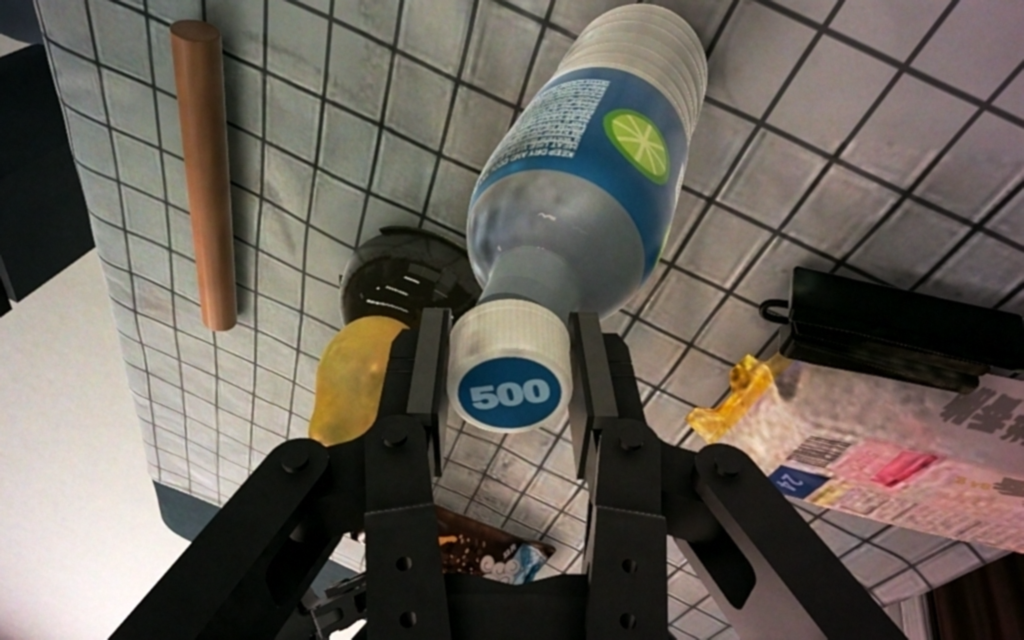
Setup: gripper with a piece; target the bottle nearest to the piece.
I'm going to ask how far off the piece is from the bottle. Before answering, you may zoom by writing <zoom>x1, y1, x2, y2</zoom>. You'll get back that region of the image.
<zoom>400, 220, 590, 410</zoom>
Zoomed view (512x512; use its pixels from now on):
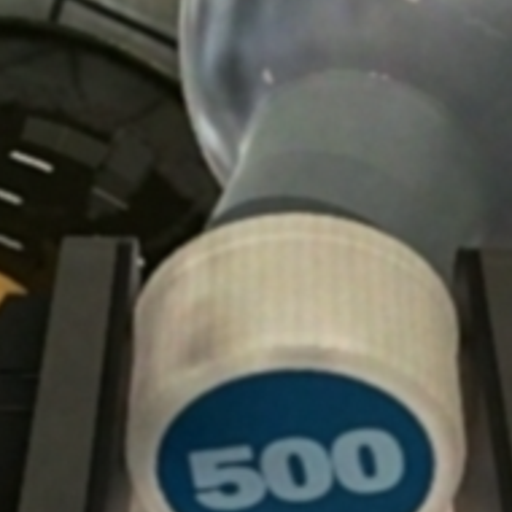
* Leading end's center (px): (294, 339)
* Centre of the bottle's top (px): (312, 297)
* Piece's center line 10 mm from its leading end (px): (295, 413)
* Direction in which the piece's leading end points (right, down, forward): [-0.01, -0.65, 0.76]
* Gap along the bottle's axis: 6.3 mm
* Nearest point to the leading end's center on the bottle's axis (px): (292, 338)
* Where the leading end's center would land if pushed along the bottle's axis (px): (314, 297)

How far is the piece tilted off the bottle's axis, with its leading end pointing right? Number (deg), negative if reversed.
-17

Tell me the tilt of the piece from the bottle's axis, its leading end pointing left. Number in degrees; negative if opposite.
17

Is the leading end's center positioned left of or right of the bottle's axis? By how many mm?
Right, 0.2 mm

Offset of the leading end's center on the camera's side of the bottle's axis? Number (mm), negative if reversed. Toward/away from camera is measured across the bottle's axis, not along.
0.1

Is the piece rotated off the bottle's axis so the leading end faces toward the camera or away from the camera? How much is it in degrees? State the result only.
Away, 7 degrees

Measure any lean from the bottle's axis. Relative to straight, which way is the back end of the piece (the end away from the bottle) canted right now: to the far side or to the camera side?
Camera side
